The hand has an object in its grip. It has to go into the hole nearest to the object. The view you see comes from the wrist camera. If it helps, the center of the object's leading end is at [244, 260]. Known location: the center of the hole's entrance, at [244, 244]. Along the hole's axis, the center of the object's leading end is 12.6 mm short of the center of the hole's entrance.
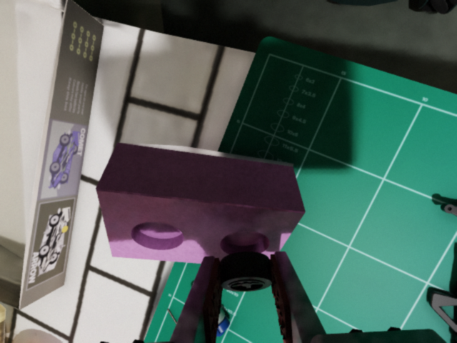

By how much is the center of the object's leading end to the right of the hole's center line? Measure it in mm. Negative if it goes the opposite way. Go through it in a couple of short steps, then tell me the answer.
Leading end at [244, 260], hole at [244, 244]
Gap along the axis ≈ 12.6 mm
Pushed straight in, it lands at [243, 237]
Its miss has a component of 0.9 px left
Scale that way ≈ 1.9 px/mm
Offset = 0.9 / 1.9 = 0.5 mm
Answer: -0.5
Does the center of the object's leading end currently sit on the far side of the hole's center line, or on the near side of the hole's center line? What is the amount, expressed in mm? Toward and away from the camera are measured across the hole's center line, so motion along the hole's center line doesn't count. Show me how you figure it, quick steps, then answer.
Leading end at [244, 260], hole at [244, 244]
Gap along the axis ≈ 12.6 mm
Pushed straight in, it lands at [243, 237]
Its miss has a component of 6.9 px to the near side
Scale that way ≈ 1.0 px/mm
Offset = 6.9 / 1.0 = 6.9 mm
Answer: Near side, 6.9 mm
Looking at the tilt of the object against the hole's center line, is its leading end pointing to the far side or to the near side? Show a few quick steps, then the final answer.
If it were straight, the object would be seen about 63° from end-on
It's seen about 70° from end-on
Its rear end leans 70 - 63 = 7° to the far side, so its leading end points to the near side
Answer: Near side
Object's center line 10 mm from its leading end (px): [246, 282]
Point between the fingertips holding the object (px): [245, 272]
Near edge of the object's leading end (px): [244, 251]
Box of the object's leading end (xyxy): [219, 251, 270, 269]
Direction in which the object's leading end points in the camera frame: [-0.03, -0.78, 0.63]
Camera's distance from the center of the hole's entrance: 14.5 cm
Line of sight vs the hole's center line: 60°
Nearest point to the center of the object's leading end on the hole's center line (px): [246, 267]
